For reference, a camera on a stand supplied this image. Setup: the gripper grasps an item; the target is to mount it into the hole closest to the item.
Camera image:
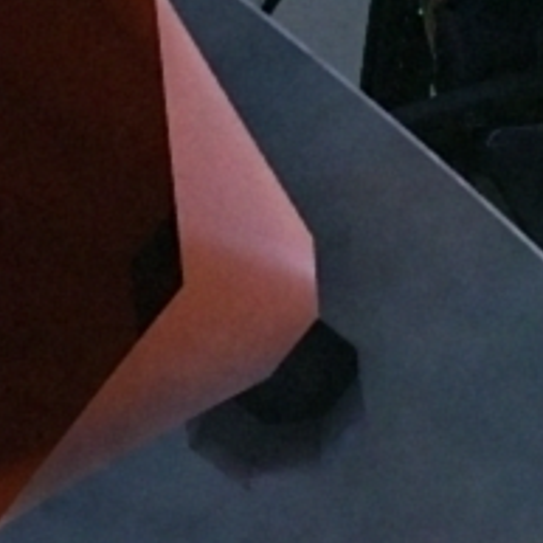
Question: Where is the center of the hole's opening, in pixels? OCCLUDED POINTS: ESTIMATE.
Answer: [272, 400]

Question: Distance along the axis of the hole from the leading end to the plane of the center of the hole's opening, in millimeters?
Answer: Hard to tell when looking along the axis: probably 7 to 18 mm. A side view would help.

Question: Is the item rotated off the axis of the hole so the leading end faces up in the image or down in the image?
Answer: Down

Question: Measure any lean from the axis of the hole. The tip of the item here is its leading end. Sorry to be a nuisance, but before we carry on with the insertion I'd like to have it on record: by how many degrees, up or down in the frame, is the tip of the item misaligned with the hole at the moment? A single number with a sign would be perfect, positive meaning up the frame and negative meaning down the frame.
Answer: -8°

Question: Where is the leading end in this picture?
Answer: [222, 287]

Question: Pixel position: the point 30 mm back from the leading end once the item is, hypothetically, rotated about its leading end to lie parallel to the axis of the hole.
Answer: [139, 347]

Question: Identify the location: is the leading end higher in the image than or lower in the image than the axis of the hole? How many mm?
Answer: Higher, 12.2 mm

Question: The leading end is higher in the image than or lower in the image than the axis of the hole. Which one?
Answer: Higher
